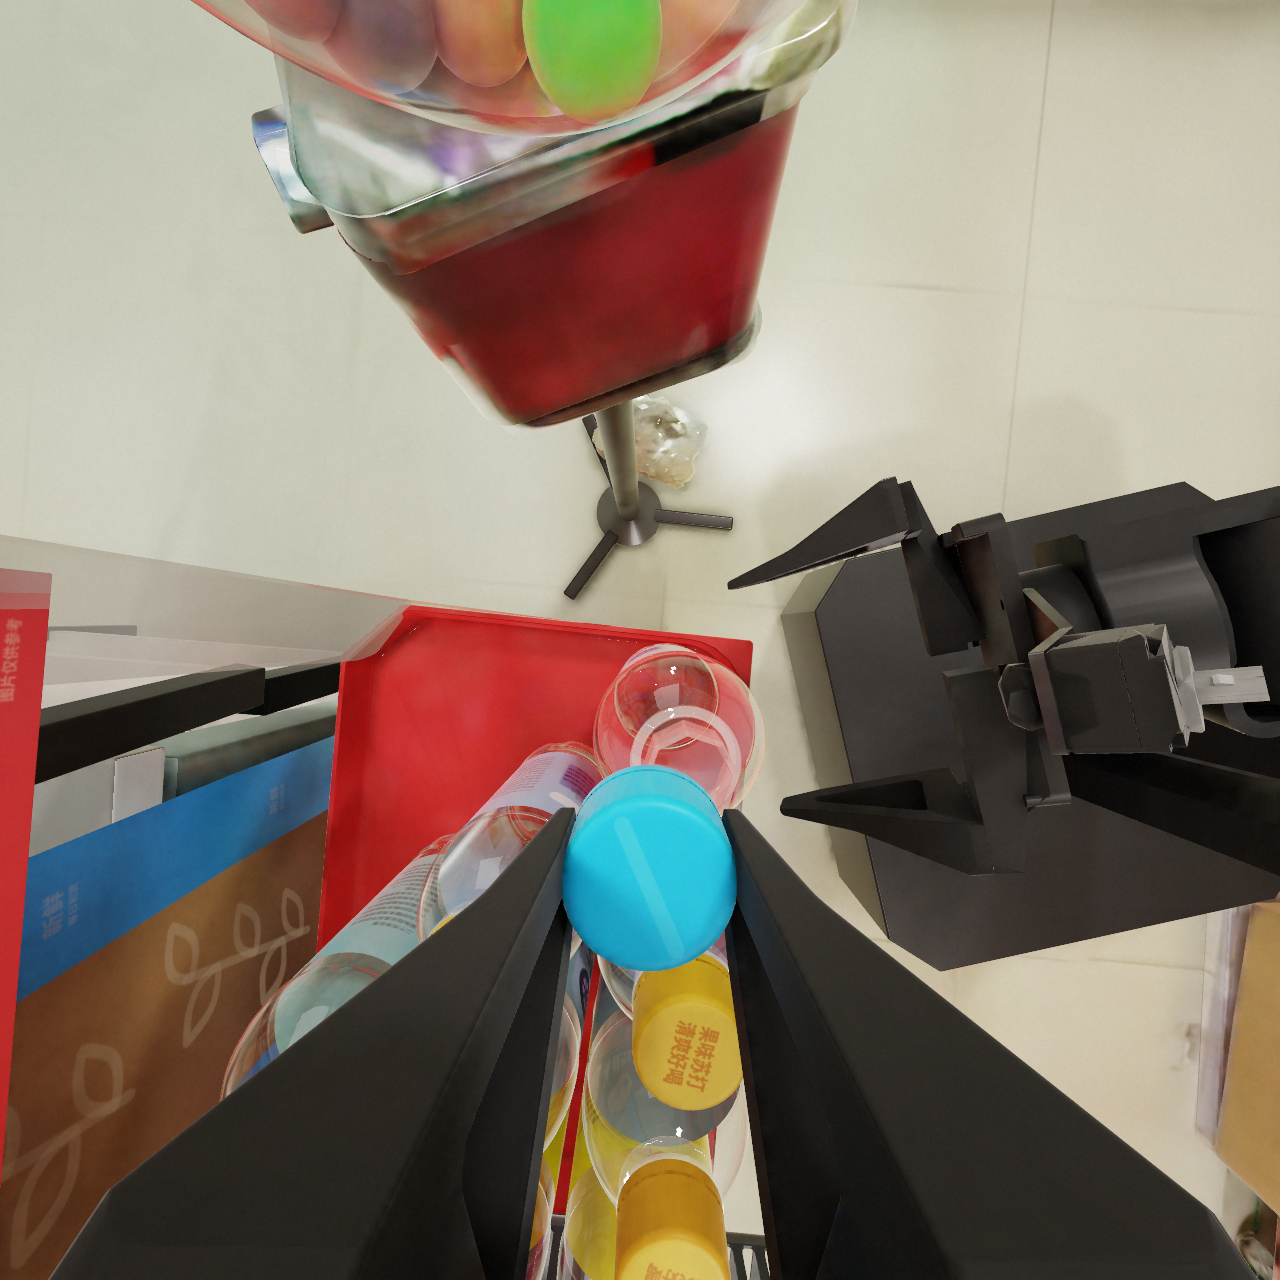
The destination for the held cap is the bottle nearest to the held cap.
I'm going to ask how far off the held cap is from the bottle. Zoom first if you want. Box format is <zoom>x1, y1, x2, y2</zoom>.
<zoom>430, 640, 780, 990</zoom>
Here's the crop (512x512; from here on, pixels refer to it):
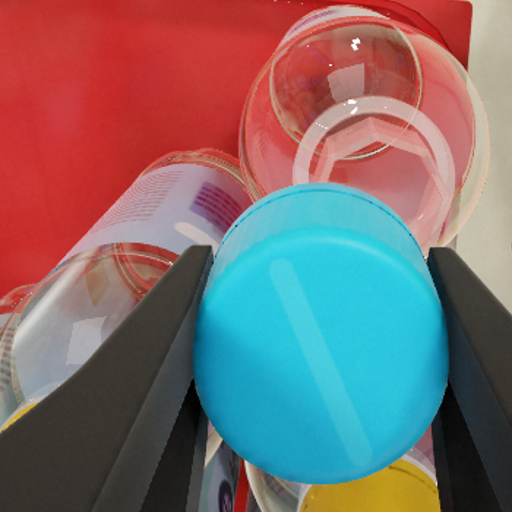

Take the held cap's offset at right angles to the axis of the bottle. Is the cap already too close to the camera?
No

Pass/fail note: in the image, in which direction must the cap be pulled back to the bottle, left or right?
Right

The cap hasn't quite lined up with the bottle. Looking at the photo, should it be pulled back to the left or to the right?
It should be pulled back to the right.

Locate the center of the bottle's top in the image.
(381, 202)

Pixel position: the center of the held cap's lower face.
(319, 292)

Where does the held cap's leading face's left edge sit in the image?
(209, 308)

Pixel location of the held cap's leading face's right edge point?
(428, 277)

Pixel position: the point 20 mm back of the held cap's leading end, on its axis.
(320, 360)

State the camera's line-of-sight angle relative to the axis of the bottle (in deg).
15.3°

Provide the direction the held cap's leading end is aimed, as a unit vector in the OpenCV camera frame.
[0.01, -0.02, 1.00]

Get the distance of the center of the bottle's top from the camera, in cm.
14.7 cm

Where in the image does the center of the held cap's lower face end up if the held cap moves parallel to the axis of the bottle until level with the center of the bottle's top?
(318, 224)

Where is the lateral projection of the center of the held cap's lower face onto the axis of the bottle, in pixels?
(399, 264)

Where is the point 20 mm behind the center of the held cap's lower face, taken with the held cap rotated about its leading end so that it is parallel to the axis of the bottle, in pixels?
(319, 360)
